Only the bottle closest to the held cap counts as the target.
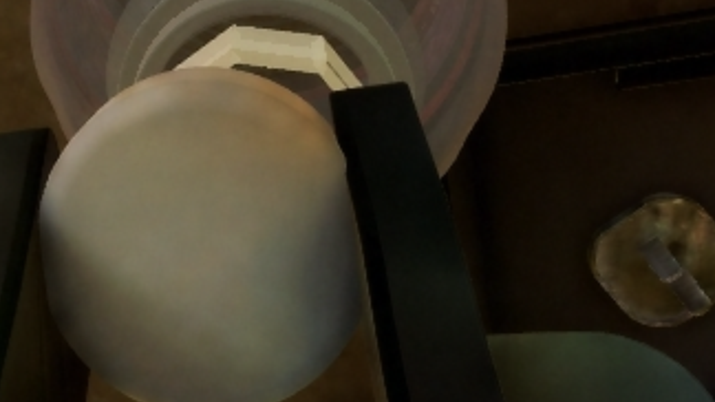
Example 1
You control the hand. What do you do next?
Tilt the held cap's rear end 14.7° further from the camera, pivoting on its leading end. Move the held cap 0.0051 m to the right and 0.0030 m nearer to the camera. Then push it straight on.
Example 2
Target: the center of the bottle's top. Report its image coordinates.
(264, 159)
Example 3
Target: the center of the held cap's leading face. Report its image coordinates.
(207, 221)
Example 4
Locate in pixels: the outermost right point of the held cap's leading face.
(367, 231)
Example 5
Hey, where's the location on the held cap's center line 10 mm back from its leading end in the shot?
(200, 251)
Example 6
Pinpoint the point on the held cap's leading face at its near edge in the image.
(212, 65)
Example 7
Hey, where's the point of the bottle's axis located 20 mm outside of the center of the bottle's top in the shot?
(267, 270)
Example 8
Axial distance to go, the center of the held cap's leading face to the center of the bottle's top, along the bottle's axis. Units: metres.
0.0073 m
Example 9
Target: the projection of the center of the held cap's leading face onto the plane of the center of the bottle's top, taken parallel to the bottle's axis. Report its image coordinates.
(210, 185)
